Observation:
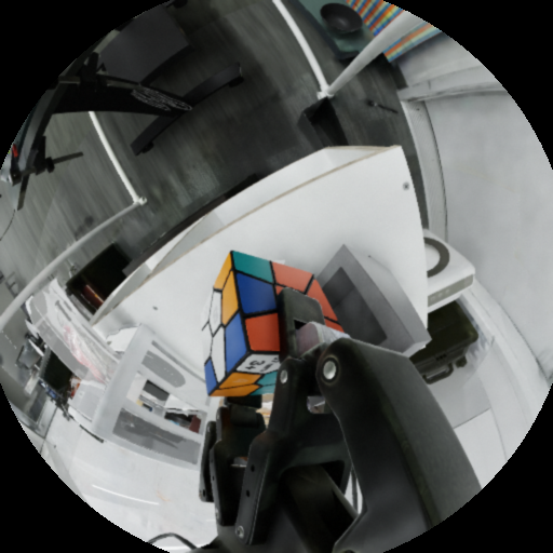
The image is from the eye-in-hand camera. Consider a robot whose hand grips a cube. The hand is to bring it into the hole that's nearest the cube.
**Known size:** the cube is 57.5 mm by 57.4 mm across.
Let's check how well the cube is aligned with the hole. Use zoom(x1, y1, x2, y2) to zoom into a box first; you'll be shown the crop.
zoom(150, 150, 470, 470)
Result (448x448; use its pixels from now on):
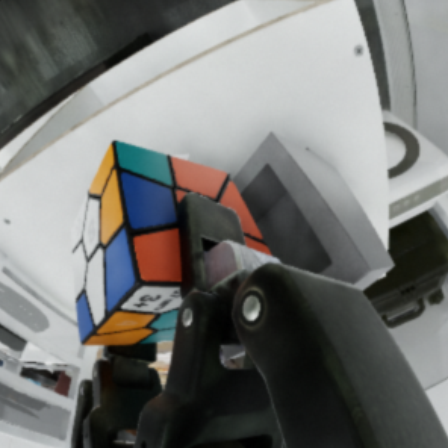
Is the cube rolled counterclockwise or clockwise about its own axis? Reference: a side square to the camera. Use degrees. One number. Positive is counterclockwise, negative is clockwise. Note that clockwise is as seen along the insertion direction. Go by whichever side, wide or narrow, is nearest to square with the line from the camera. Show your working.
Across its leading end, its midline runs from [196, 211] to [236, 314]
Square to the camera, that would run from [217, 197] to [210, 319]
So it's rolled about 34° counterclockwise
Answer: 34
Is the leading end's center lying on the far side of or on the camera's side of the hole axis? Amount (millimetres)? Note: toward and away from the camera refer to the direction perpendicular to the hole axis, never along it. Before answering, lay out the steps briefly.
Leading end at [214, 258], hole at [255, 247]
Gap along the axis ≈ 24.2 mm
Pushed straight in, it lands at [250, 259]
Its miss has a component of 4.9 px away from the camera
Scale that way ≈ 1.46 px/mm
Offset = 4.9 / 1.46 = 3.4 mm
Answer: 3.4 mm to the far side
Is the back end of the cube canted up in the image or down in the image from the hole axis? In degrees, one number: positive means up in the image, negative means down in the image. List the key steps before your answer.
Leading end at [214, 258]
50 mm back along its center line: [111, 250]
If it were straight, that would be at [111, 250]
The difference has a component of 0.5 px up in the image
At about 2.69 px/mm, that's 0.5 / 2.69 = 0.2 mm
Its back end leans asin(0.2 / 50) = 0° that way
Answer: 0
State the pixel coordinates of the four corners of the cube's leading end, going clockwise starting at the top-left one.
[229, 171], [286, 280], [198, 337], [169, 242]
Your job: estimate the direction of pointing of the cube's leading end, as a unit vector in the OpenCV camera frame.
[0.83, 0.21, 0.52]
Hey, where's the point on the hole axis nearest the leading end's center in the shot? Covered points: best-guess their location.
[220, 245]
